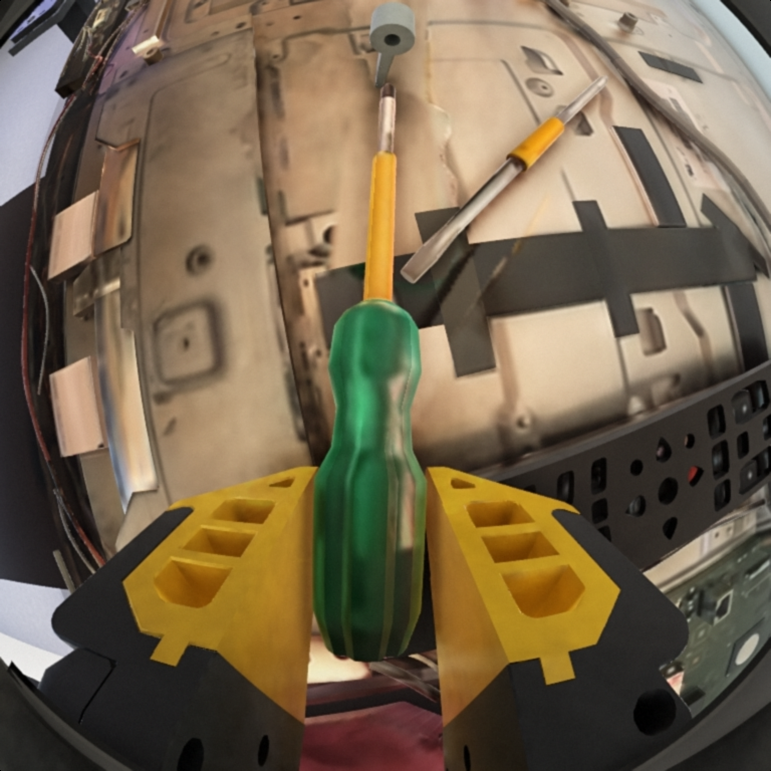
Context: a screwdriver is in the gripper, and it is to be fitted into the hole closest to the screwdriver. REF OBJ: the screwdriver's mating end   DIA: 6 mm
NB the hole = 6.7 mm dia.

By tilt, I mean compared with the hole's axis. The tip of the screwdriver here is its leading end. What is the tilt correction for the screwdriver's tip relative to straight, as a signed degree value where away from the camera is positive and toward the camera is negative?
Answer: -10°

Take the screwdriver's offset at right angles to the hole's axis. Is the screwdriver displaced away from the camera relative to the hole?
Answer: Yes

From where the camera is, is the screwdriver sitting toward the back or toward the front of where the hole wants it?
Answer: back

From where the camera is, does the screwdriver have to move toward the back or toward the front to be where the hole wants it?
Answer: front
